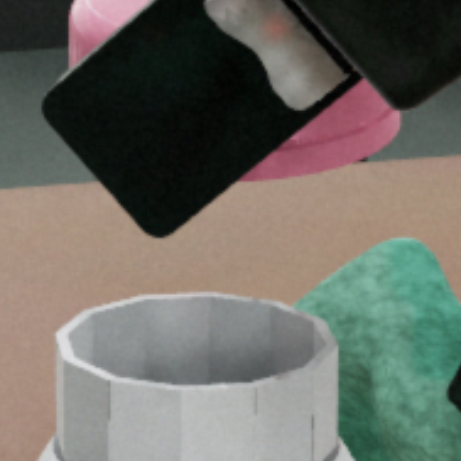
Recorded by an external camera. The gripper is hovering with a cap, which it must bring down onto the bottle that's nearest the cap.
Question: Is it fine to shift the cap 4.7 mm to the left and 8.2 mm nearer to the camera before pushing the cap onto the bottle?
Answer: Not yet. Tilt the cap's rear end 4 degrees further from the camera, pivoting on its leading end. Then make that move, and push it straight on.
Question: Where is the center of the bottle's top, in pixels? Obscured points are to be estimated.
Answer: [196, 339]
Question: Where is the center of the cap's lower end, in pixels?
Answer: [235, 120]
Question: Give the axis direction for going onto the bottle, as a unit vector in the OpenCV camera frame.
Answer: [0.01, 0.96, 0.28]
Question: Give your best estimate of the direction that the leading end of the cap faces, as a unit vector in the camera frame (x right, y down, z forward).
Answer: [0.03, 0.94, 0.35]
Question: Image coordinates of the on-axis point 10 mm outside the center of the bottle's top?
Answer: [196, 261]
